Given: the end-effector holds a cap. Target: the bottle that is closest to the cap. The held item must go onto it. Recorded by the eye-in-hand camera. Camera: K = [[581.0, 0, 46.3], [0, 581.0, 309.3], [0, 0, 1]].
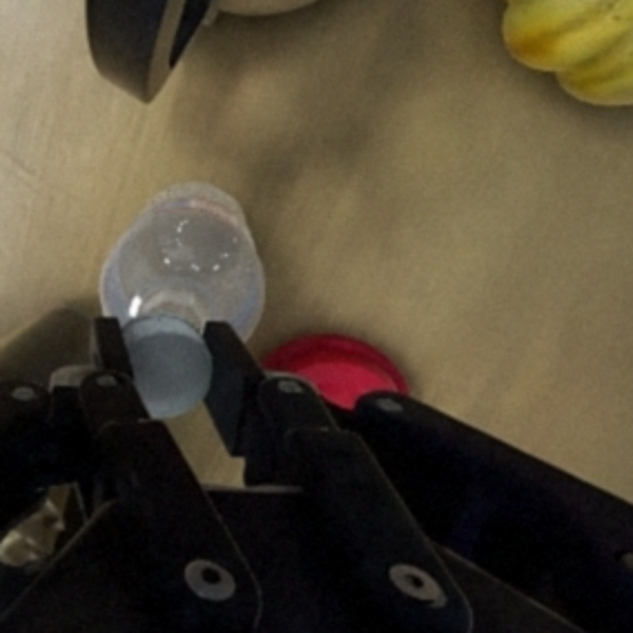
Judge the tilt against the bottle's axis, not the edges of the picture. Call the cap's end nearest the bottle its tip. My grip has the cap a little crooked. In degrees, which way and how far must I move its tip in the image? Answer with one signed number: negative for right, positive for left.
-15.1°
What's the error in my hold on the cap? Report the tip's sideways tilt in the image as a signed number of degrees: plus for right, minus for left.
-15.1°
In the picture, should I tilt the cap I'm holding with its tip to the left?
No
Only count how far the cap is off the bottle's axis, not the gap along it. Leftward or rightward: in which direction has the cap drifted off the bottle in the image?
Leftward
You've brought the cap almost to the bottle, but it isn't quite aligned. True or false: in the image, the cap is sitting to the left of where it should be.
True
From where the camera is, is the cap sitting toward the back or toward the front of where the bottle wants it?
back
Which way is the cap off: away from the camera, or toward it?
away
